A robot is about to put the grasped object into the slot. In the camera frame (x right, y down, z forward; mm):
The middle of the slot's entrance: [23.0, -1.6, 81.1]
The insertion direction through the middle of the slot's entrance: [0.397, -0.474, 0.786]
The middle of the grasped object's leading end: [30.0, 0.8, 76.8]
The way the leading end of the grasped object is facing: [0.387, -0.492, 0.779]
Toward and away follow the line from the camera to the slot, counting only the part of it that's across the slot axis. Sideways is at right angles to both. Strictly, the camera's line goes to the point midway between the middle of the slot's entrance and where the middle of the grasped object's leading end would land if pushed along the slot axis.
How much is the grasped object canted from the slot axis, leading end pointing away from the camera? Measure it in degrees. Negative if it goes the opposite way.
-1
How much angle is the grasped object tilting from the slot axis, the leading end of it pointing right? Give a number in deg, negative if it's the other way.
-1
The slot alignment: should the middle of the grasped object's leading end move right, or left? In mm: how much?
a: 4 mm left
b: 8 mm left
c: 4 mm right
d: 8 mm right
b
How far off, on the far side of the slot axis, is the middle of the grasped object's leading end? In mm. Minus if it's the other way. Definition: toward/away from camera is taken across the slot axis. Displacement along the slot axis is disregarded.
-1
